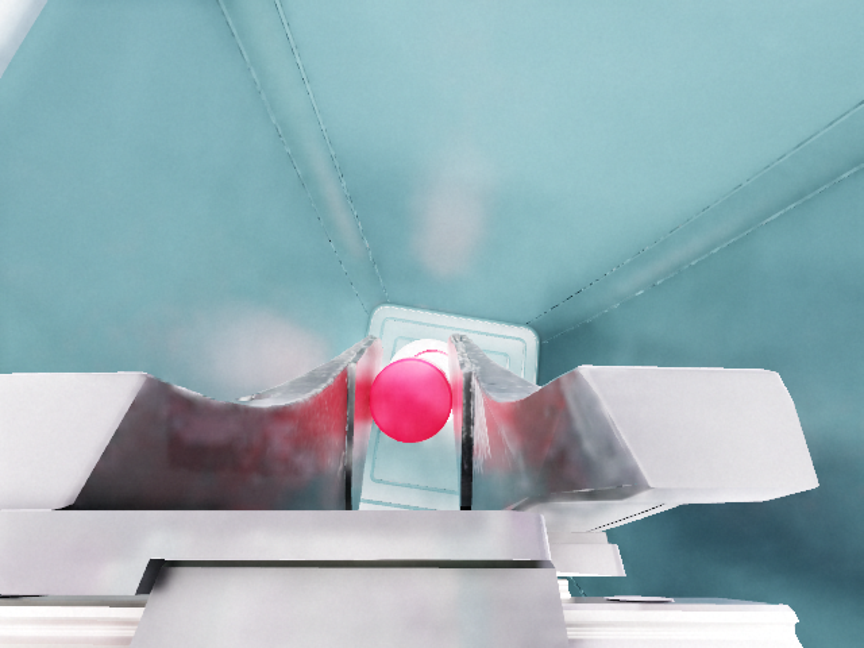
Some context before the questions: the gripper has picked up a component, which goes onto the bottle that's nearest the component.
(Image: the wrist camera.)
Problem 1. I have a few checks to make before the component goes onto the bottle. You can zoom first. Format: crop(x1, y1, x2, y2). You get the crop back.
crop(310, 320, 480, 490)
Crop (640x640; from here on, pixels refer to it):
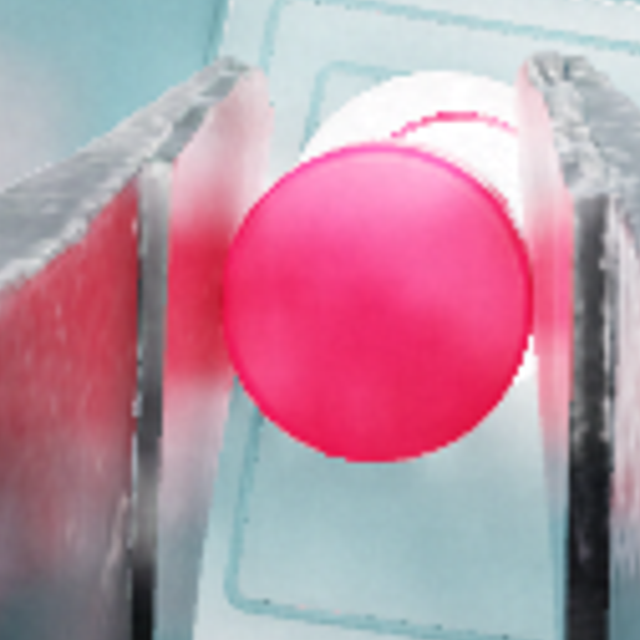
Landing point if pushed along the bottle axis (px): (388, 285)
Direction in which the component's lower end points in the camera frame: [0.03, 0.07, 1.00]
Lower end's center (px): (387, 284)
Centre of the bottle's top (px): (463, 211)
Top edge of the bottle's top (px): (463, 120)
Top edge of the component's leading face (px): (387, 136)
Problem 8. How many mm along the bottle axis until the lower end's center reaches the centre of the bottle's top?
Can't tell exactly from nearly end-on: about 25 to 43 mm. A side view would help.
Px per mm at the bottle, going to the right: 7.3
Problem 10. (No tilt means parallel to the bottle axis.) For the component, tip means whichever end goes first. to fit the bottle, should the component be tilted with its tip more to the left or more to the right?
left
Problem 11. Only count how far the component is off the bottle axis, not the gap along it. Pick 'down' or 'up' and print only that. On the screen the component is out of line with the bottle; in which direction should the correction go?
up
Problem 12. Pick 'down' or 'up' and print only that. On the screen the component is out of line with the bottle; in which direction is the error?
down
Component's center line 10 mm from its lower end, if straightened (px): (386, 283)
